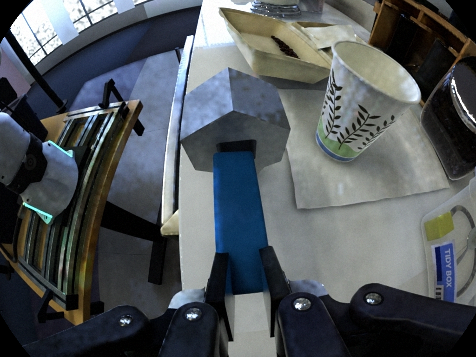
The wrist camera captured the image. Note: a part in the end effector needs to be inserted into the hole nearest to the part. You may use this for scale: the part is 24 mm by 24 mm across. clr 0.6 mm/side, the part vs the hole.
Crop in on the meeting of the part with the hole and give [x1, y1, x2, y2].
[120, 90, 370, 340]
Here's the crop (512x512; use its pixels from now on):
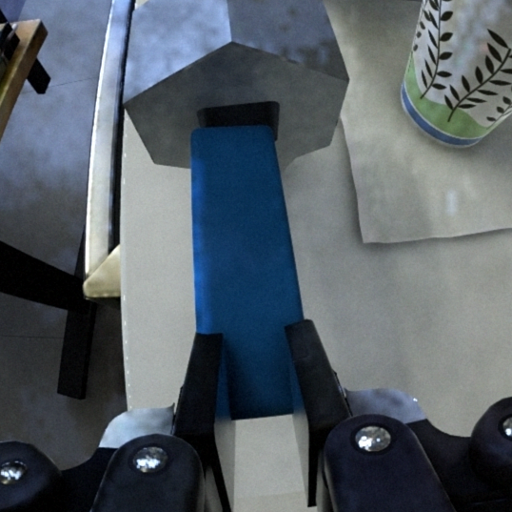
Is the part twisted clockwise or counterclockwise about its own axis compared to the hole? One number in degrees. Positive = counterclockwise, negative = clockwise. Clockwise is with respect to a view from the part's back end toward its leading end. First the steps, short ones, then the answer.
Across its leading end, its midline runs from [193, 151] to [268, 147]
Matched to the hole, that would run from [193, 153] to [268, 145]
So it's rolled about 6° clockwise
=> -6
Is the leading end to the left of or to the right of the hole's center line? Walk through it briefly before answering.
Leading end at [230, 149], hole at [239, 127]
Gap along the axis ≈ 8.1 mm
Pushed straight in, it lands at [228, 127]
Its miss has a component of 11.1 px left
Scale that way ≈ 3.1 px/mm
Offset = 11.1 / 3.1 = 3.6 mm
=> left
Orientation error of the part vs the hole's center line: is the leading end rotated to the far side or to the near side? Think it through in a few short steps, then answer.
If it were straight, the part would be seen about 61° from end-on
It's seen about 51° from end-on
Its back end leans 61 - 51 = 10° to the near side, so its leading end points to the far side
=> far side
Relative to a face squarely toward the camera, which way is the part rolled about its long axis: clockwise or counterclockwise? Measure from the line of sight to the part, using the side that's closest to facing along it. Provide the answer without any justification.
clockwise
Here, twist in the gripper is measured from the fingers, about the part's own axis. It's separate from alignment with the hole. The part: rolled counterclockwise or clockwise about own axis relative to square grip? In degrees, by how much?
6° clockwise
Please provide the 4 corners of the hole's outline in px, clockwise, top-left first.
[195, 109], [279, 100], [277, 142], [206, 150]
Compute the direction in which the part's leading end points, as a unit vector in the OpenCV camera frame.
[-0.09, -0.82, 0.56]
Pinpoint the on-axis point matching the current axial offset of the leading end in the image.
[242, 148]
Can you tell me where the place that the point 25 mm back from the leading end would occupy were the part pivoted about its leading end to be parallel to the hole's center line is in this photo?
[238, 225]
